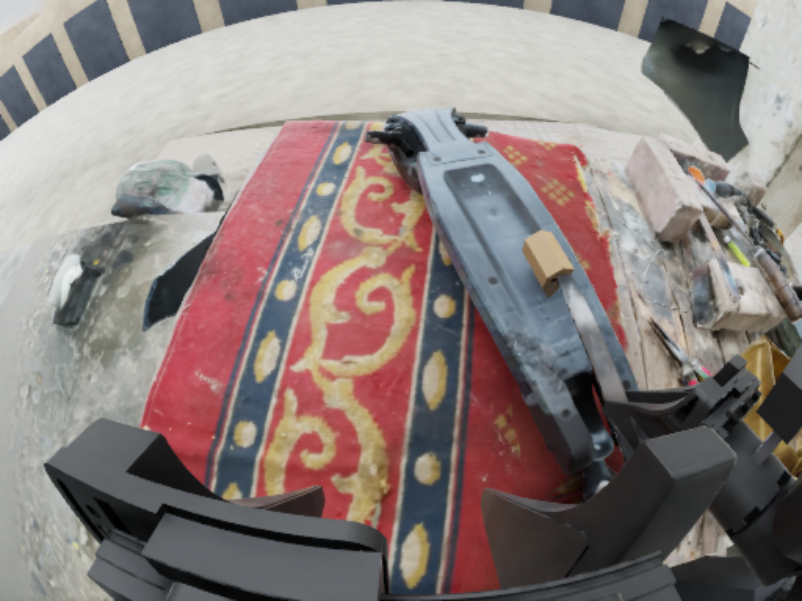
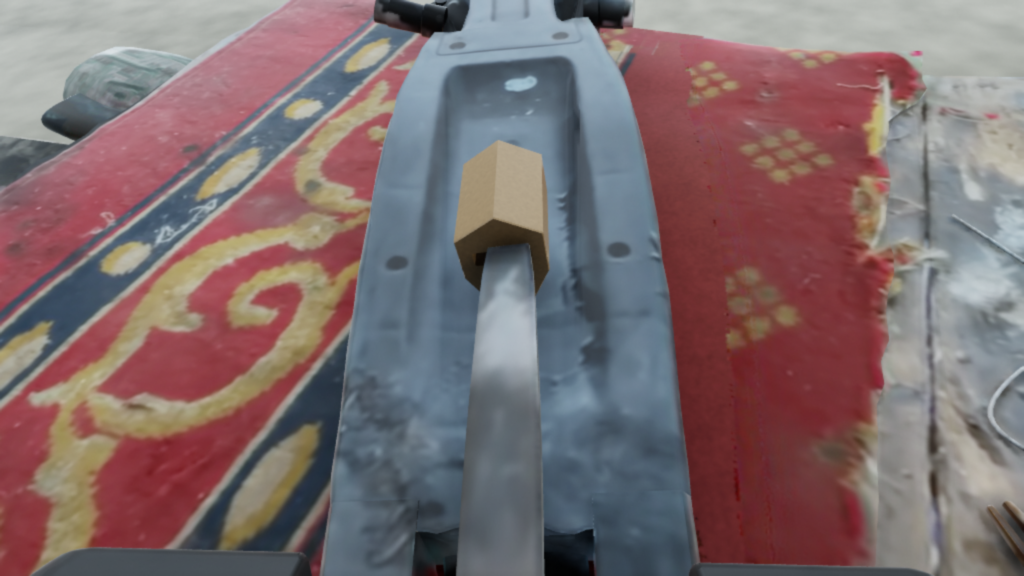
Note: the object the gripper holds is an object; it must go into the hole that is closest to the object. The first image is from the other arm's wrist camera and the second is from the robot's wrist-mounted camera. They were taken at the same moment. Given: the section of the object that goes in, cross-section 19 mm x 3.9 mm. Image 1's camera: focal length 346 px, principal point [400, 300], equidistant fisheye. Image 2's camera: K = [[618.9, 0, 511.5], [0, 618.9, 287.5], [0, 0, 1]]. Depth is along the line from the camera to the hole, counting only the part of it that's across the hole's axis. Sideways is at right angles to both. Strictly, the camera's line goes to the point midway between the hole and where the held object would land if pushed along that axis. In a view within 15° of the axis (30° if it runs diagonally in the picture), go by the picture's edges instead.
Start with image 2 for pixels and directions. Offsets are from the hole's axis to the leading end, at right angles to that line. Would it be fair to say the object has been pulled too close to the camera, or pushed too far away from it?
pulled

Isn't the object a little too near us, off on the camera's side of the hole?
Yes

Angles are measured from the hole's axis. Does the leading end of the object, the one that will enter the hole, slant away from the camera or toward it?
toward

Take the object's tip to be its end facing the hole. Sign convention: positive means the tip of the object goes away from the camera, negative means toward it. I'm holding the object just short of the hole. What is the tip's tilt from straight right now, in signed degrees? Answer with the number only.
-5

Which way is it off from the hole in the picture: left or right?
Right

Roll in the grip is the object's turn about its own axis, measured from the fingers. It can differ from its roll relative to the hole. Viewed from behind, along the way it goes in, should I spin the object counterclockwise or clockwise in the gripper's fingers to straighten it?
clockwise

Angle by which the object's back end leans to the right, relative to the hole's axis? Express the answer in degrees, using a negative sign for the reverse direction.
0

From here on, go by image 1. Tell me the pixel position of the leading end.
[562, 275]

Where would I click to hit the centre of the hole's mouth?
[558, 278]

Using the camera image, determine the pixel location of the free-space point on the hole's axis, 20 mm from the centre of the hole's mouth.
[567, 295]

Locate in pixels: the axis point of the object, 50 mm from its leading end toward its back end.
[584, 322]

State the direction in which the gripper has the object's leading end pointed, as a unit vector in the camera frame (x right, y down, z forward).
[-0.26, -0.87, 0.41]

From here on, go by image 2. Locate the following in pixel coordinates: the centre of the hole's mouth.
[502, 257]

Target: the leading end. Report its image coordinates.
[508, 247]

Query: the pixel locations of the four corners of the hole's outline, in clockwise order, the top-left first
[471, 253], [530, 247], [533, 260], [474, 266]

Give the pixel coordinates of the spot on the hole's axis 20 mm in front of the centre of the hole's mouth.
[500, 297]

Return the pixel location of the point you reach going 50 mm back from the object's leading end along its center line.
[504, 369]

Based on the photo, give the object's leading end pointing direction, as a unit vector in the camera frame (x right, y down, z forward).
[0.02, -0.78, 0.62]

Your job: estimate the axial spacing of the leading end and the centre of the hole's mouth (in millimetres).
0.6 mm

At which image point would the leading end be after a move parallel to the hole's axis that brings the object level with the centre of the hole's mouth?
[508, 245]

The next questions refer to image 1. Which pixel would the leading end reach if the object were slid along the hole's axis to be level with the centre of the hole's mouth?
[562, 275]

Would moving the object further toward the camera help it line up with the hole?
No
